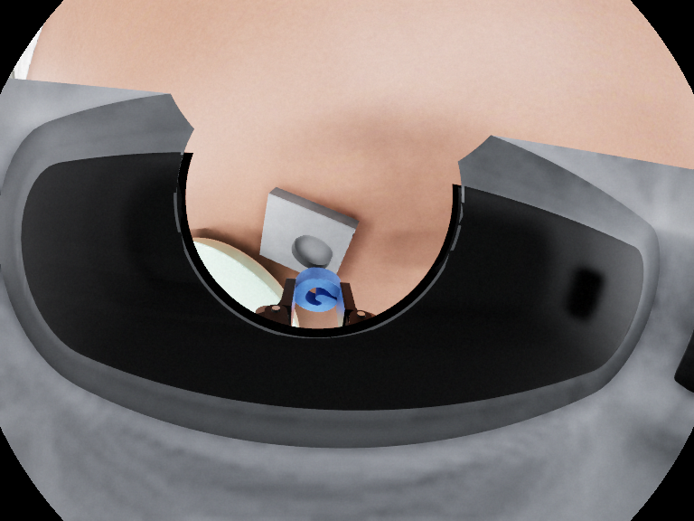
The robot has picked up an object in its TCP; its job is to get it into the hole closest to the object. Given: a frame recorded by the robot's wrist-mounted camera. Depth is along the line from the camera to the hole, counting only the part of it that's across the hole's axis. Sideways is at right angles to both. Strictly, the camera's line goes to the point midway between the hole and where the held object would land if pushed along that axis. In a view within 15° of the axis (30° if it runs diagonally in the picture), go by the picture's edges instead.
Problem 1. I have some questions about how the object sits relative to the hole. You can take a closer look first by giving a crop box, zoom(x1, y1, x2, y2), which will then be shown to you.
zoom(250, 200, 410, 360)
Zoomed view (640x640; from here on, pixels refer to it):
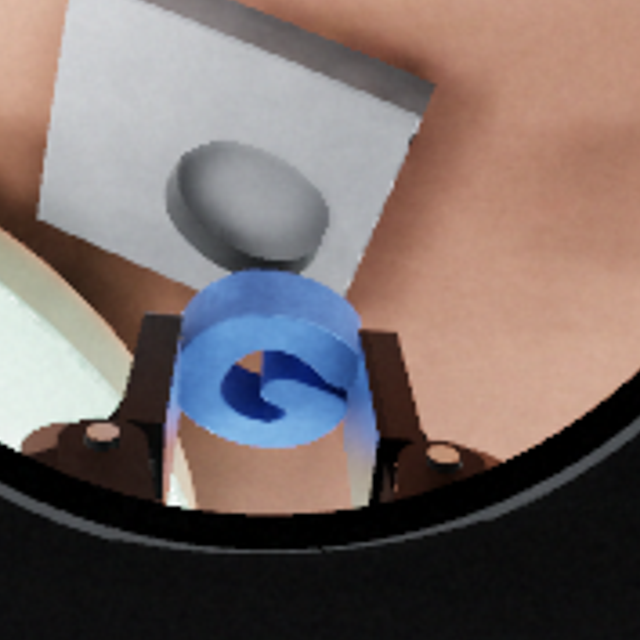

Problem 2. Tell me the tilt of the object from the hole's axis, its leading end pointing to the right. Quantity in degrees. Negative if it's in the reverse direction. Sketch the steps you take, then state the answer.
Leading end at [268, 335]
10 mm back along its center line: [267, 375]
If it were straight, that would be at [249, 375]
The difference has a component of 15.9 px to the right
At about 5.94 px/mm, that's 15.9 / 5.94 = 2.7 mm
Its tail end leans asin(2.7 / 10) = 16° that way, so its leading end points to the left
Answer: -16

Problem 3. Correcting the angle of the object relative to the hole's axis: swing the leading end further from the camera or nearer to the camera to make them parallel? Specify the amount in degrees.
9 deg nearer

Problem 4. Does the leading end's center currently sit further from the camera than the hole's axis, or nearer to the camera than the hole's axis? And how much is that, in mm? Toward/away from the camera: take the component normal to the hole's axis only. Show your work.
Leading end at [268, 335], hole at [245, 211]
Gap along the axis ≈ 34.7 mm
Pushed straight in, it lands at [324, 219]
Its miss has a component of 31.4 px nearer to the camera
Scale that way ≈ 3.71 px/mm
Offset = 31.4 / 3.71 = 8.5 mm
Answer: 8.5 mm nearer

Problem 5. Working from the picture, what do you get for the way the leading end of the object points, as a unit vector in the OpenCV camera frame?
[-0.07, -0.60, 0.79]

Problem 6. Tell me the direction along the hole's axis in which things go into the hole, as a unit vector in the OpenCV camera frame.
[0.24, -0.60, 0.76]

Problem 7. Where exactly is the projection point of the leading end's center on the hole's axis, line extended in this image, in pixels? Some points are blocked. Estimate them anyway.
[180, 324]
